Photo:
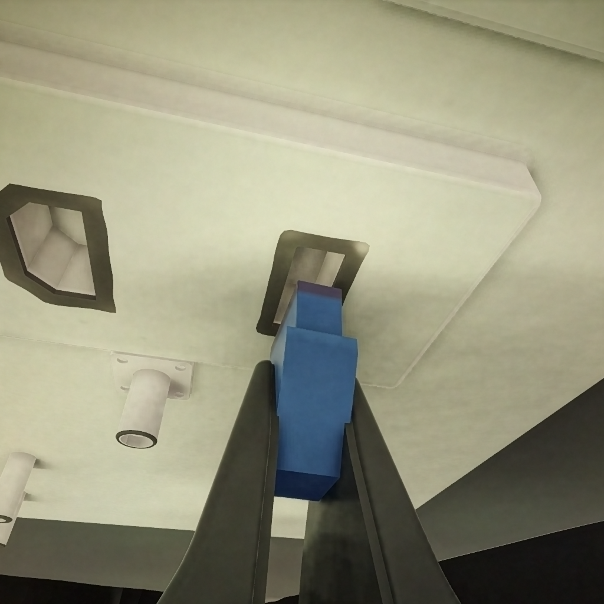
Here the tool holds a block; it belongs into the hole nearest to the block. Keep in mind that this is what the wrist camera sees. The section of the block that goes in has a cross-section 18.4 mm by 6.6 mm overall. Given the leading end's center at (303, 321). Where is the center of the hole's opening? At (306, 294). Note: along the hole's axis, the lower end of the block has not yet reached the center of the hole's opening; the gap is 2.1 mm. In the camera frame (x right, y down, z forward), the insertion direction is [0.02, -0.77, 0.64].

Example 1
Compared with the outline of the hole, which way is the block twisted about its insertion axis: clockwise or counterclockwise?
It's twisted clockwise.
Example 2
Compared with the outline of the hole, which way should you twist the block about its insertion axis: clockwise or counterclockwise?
Twist it counterclockwise.
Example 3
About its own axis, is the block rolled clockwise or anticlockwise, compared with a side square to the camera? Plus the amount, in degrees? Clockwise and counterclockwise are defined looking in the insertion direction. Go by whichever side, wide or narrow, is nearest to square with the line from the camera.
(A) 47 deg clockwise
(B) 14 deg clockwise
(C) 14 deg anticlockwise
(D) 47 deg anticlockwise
B
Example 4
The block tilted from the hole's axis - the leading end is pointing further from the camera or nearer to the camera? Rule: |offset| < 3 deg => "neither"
neither
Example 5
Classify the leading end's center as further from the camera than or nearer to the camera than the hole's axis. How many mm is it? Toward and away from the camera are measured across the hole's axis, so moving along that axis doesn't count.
Further, 4.1 mm
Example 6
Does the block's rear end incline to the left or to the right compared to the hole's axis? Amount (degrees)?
Left, 1 deg
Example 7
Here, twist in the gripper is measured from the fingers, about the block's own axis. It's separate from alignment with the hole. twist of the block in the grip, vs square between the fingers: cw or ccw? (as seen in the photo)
cw
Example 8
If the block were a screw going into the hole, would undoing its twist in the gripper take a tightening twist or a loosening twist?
It would take a loosening twist of 2 degrees.
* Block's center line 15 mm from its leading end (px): (299, 407)
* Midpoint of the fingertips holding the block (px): (302, 397)
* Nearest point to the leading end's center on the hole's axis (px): (305, 304)
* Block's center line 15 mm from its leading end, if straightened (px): (301, 406)
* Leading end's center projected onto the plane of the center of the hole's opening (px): (303, 311)
